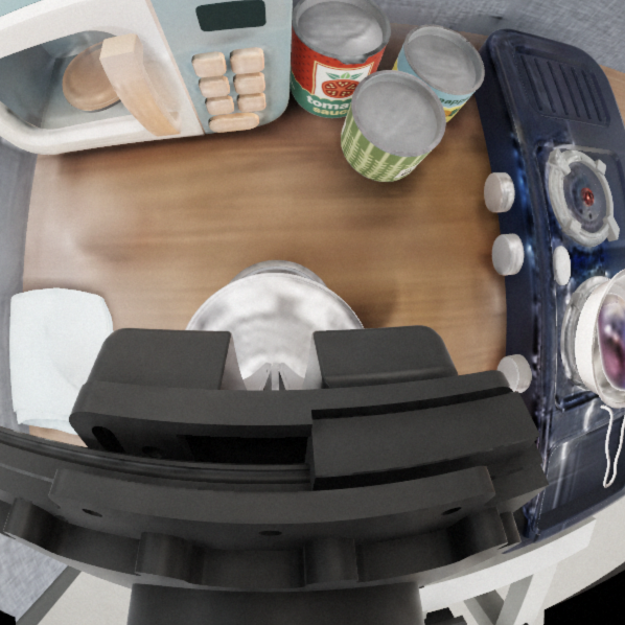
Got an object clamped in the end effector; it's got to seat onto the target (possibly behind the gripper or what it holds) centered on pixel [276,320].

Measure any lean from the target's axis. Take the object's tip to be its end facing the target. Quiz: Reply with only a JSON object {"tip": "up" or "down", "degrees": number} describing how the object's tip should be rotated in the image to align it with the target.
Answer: {"tip": "down", "degrees": 6}
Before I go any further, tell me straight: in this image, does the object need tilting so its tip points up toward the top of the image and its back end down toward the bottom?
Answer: No
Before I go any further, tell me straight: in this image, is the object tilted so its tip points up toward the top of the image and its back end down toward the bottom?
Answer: Yes
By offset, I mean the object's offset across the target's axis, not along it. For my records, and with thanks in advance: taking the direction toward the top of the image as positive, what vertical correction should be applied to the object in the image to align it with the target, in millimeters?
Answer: +23.9 mm
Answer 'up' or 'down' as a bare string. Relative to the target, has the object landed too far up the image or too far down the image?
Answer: down
